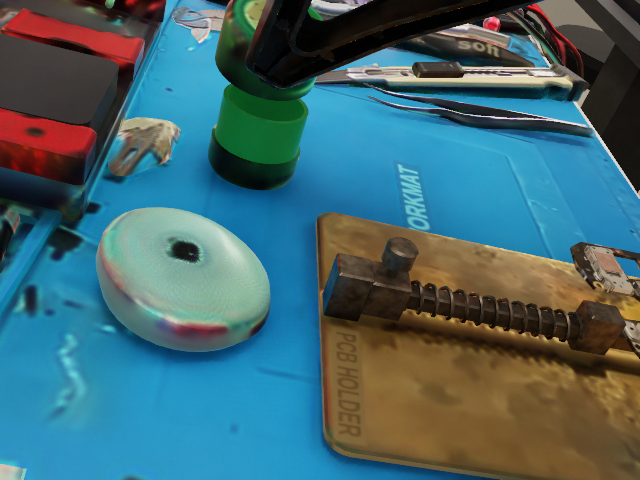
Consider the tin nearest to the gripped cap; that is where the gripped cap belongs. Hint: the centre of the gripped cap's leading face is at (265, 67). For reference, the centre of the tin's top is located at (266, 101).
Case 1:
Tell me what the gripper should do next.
Swing the gripped cap's back end 2.5° to the left and 11.3° further from the camera, pivoting on its bottom. Shift the gripped cap 2.7 mm to the right. Then push it straight on.
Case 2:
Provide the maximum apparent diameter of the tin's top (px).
88 px
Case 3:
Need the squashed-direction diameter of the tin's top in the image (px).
37 px
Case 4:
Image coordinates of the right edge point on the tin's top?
(309, 112)
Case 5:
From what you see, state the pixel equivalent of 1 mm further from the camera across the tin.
1.4
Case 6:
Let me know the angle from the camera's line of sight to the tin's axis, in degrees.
65.1°
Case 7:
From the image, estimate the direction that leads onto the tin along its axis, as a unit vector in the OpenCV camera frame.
[-0.27, 0.78, 0.57]
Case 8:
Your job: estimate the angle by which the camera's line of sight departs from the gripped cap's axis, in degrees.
56.4°
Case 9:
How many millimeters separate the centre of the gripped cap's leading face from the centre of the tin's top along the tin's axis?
10.2 mm
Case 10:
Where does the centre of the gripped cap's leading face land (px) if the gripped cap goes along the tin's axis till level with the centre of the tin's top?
(258, 99)
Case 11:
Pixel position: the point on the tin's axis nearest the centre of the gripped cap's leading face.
(274, 70)
